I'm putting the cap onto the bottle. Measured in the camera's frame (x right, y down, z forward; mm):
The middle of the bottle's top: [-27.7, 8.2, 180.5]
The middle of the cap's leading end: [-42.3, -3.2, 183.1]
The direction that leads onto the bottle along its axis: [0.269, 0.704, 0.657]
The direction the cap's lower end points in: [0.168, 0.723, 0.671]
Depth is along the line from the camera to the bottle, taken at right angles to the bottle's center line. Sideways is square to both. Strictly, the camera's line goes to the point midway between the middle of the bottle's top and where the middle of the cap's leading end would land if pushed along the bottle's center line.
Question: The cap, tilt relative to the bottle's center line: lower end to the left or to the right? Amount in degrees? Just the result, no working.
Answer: left, 5 degrees
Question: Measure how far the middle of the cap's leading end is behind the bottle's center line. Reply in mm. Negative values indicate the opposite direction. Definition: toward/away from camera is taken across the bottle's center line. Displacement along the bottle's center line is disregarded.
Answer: 14.3
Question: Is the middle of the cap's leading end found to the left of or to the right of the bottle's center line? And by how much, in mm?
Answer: left, 6.5 mm
